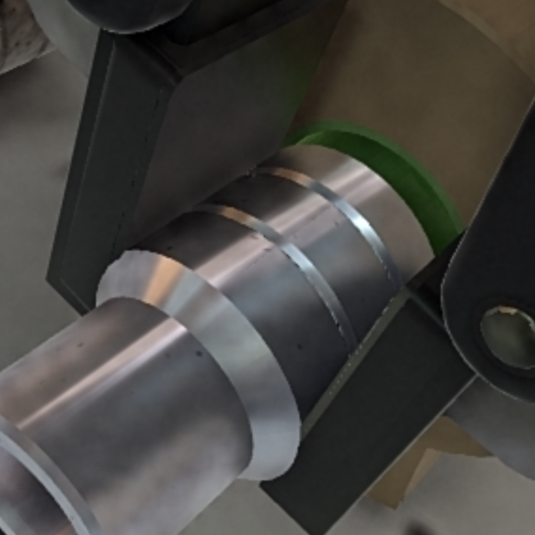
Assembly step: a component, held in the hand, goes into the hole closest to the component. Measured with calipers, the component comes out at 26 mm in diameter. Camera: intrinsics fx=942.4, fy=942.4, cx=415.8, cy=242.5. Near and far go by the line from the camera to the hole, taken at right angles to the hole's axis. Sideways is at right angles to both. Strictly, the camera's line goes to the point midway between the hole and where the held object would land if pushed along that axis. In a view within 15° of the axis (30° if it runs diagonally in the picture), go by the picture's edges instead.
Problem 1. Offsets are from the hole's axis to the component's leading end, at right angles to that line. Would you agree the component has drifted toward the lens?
Yes
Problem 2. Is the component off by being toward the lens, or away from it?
Toward the lens, 2.8 mm.
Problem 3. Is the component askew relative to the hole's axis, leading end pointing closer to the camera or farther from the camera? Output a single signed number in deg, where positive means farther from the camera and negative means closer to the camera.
0
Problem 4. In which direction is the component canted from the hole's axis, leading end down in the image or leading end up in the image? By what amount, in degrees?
0°
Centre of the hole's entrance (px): [366, 236]
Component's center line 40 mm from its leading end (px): [47, 489]
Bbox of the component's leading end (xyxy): [257, 141, 445, 347]
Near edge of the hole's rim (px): [429, 184]
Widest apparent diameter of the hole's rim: 231 px
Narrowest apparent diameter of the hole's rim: 149 px
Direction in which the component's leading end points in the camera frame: [0.56, -0.49, 0.67]
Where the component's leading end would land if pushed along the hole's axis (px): [376, 223]
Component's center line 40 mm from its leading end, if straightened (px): [50, 492]
